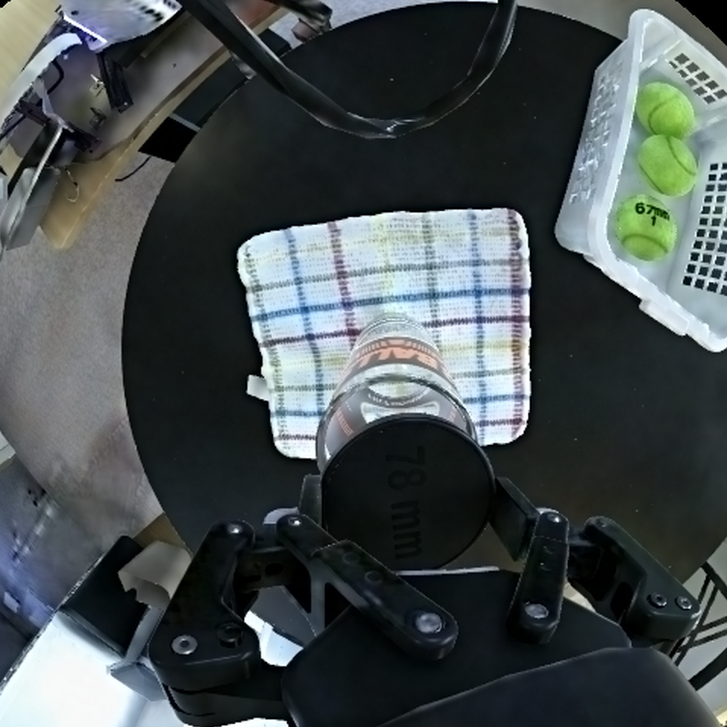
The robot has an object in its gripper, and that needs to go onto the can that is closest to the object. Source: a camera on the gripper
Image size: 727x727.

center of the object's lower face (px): (406, 498)
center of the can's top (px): (396, 454)
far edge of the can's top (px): (398, 518)
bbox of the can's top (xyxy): [314, 374, 478, 518]
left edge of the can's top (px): (314, 456)
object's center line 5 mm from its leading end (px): (408, 503)
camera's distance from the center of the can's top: 16.8 cm
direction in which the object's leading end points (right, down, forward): [-0.01, -0.26, 0.96]
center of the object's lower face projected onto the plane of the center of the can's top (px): (406, 484)
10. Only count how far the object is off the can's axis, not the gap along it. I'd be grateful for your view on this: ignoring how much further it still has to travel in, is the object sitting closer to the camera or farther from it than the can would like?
farther
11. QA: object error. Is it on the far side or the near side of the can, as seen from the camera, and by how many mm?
Far side, 16.7 mm
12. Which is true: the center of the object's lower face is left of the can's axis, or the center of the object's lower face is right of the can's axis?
right
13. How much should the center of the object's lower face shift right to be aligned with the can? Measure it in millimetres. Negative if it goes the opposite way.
-4.0
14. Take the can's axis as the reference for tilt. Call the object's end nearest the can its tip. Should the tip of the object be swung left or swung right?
It should be swung right.
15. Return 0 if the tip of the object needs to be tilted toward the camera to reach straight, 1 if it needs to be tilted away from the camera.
0
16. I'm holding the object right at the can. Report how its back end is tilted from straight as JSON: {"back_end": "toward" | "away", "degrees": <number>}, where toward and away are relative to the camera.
{"back_end": "toward", "degrees": 9.2}
